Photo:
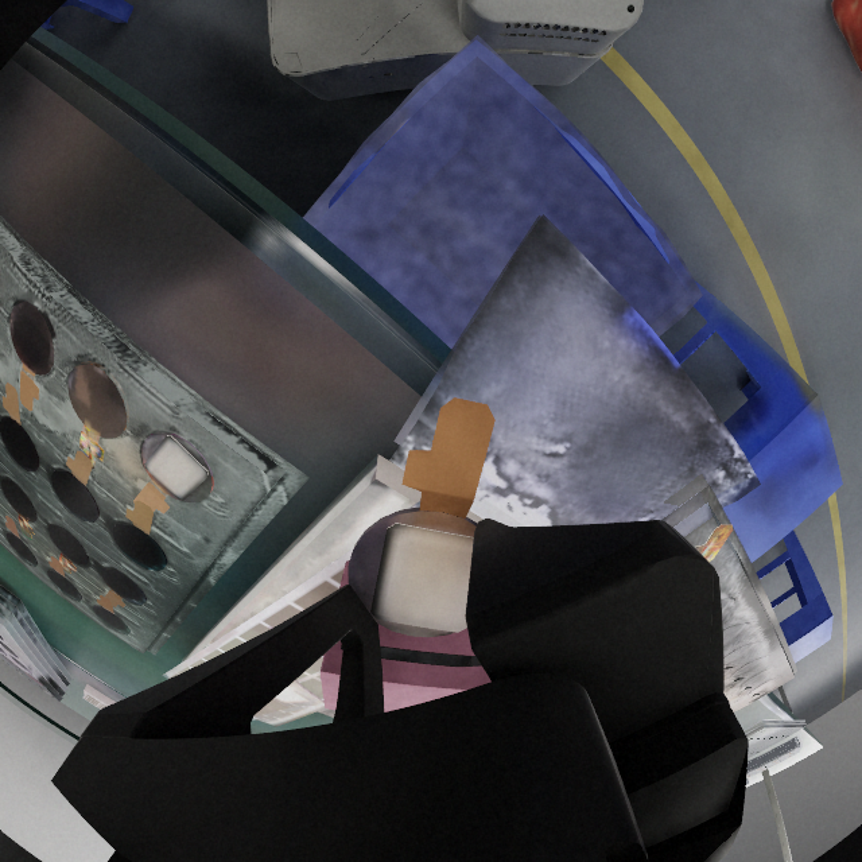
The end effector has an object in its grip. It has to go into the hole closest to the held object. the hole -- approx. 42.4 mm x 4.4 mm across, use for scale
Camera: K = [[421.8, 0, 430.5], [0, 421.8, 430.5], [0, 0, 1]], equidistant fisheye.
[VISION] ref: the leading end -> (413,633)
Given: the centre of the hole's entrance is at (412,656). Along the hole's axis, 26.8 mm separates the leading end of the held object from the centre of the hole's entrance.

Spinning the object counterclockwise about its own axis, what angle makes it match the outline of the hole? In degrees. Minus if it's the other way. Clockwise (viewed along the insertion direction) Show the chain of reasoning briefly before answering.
Across its leading end, its midline runs from (388,630) to (438,637)
Matched to the hole, that would run from (388,630) to (438,636)
So it's rolled about 0°
Answer: 0
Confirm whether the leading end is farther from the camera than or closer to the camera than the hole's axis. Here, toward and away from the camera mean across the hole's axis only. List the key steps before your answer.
Leading end at (413,633), hole at (412,656)
Gap along the axis ≈ 26.8 mm
Pushed straight in, it lands at (403,671)
Its miss has a component of 16.9 px closer to the camera
Scale that way ≈ 2.47 px/mm
Offset = 16.9 / 2.47 = 6.8 mm
Answer: closer
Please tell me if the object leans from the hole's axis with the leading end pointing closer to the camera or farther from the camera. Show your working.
Leading end at (413,633)
50 mm back along its center line: (446,480)
If it were straight, that would be at (443,511)
The difference has a component of 36.6 px farther from the camera
At about 2.87 px/mm, that's 36.6 / 2.87 = 12.8 mm
Its rear end leans asin(12.8 / 50) = 15° that way, so its leading end points closer to the camera
Answer: closer
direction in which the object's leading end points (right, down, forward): [-0.17, 0.94, 0.28]
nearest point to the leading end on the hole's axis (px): (423,616)
